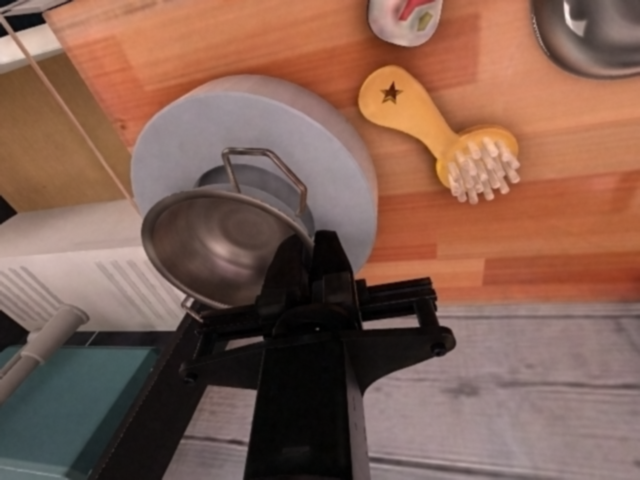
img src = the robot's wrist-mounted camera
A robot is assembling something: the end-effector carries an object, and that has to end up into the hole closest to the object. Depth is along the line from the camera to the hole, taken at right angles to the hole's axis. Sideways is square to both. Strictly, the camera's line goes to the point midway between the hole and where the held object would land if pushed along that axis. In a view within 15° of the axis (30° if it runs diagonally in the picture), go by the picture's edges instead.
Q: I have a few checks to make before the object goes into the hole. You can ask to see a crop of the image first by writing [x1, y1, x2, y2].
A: [120, 50, 380, 310]
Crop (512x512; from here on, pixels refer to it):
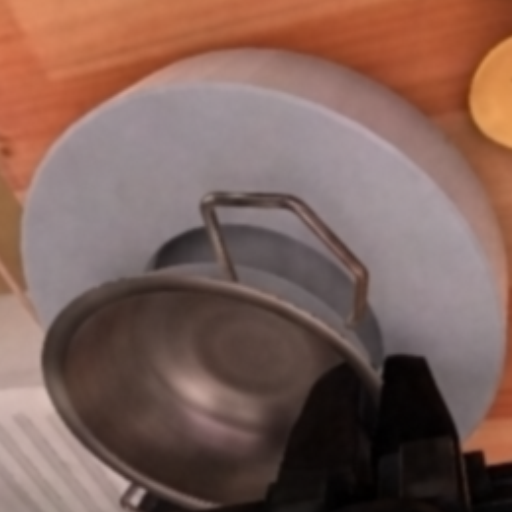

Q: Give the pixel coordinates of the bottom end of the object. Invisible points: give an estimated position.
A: (254, 350)

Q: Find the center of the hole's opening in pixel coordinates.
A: (259, 340)

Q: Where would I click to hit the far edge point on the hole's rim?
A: (220, 413)

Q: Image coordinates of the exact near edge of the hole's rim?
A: (310, 246)

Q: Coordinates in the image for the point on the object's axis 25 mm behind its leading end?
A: (229, 411)

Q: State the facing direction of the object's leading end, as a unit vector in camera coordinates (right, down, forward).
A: [0.11, -0.69, 0.72]

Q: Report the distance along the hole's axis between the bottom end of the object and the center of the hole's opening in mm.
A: 6.0 mm

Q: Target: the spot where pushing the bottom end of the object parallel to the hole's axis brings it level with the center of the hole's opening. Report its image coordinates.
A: (260, 338)

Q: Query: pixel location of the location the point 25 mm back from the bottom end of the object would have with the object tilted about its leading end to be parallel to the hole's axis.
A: (223, 406)

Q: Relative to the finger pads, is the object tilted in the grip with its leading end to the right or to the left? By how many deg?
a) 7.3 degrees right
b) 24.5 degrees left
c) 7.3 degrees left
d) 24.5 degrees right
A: a

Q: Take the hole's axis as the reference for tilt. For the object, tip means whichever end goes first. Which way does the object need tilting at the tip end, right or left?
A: Right

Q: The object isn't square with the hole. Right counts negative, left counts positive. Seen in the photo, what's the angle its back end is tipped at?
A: -4.2°

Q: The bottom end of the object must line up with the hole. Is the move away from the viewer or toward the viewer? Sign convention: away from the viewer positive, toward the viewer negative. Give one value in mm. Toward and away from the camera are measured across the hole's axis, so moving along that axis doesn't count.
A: 0.7

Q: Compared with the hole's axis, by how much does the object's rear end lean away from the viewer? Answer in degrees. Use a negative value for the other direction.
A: 2.3

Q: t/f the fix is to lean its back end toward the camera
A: true
